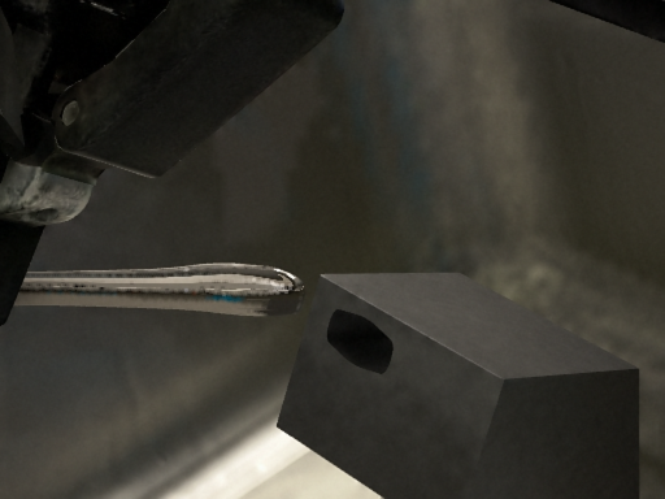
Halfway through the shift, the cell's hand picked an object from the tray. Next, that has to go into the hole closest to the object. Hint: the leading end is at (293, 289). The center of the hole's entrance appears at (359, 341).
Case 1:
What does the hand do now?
Move the object 14.3 mm down in the image and 4.1 mm closer to the camera. Then slide it straight in.
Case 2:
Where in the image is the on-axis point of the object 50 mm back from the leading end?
(150, 288)
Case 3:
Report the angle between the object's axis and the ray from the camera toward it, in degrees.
44°
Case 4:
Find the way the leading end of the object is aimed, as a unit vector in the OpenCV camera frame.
[0.68, 0.02, 0.73]
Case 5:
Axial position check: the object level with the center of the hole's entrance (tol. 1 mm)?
No
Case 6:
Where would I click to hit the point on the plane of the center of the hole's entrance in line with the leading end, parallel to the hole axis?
(346, 288)
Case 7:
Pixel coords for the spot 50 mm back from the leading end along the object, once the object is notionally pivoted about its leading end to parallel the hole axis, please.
(148, 292)
